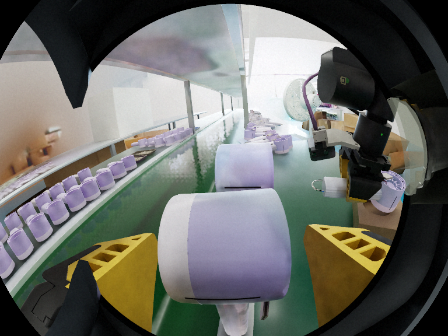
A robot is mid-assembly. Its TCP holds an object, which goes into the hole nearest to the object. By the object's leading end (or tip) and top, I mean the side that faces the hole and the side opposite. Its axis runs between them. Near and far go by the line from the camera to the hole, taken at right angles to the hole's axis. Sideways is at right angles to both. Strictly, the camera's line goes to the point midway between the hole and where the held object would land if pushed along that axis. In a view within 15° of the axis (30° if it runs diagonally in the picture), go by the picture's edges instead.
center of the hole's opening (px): (377, 205)
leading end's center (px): (382, 201)
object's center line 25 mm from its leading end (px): (387, 191)
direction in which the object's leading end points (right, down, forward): [0.15, 0.84, 0.53]
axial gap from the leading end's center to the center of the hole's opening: 11.2 mm
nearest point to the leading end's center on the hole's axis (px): (378, 200)
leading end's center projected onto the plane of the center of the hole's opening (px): (381, 206)
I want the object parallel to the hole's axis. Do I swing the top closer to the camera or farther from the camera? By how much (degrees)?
9° farther
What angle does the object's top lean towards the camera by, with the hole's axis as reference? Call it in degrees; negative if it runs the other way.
9
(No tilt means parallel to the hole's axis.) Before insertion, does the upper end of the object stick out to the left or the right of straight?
right
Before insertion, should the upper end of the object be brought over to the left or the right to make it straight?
left
